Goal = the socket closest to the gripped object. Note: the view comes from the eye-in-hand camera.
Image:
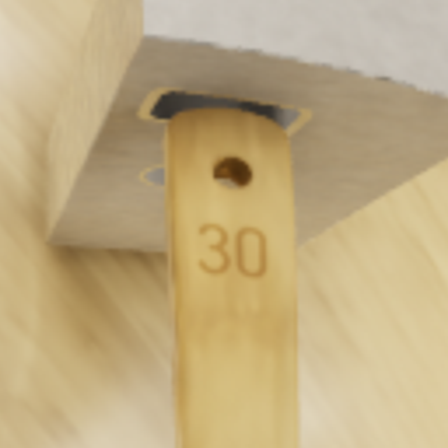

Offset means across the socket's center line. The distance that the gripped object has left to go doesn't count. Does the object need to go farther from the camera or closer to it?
Farther from the camera, by 3.8 mm.
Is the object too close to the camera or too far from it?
Too close
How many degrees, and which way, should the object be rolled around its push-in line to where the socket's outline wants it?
6.7° clockwise.
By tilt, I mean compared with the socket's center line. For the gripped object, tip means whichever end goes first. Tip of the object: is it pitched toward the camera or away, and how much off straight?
Away, 8.4°
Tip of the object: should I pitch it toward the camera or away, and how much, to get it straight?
Toward, 8.4°
